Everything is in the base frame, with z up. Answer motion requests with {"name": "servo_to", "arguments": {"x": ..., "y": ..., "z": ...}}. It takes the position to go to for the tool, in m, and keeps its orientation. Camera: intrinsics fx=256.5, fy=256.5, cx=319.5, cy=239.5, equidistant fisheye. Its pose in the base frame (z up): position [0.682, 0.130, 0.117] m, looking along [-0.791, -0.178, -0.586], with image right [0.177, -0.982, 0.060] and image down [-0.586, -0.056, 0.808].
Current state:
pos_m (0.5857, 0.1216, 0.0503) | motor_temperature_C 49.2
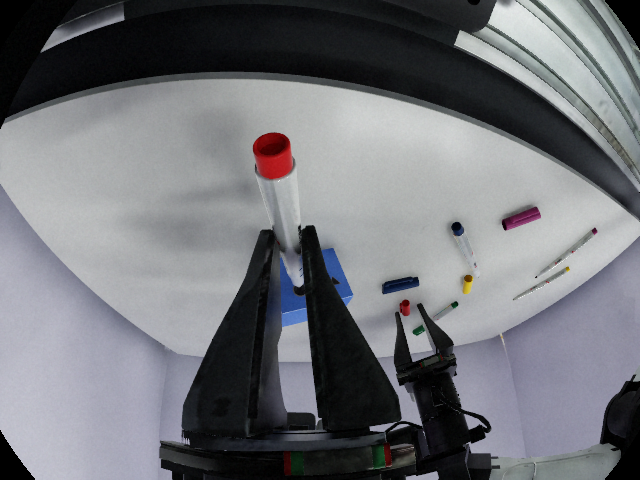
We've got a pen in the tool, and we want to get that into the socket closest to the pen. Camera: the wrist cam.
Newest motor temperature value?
49.2 C
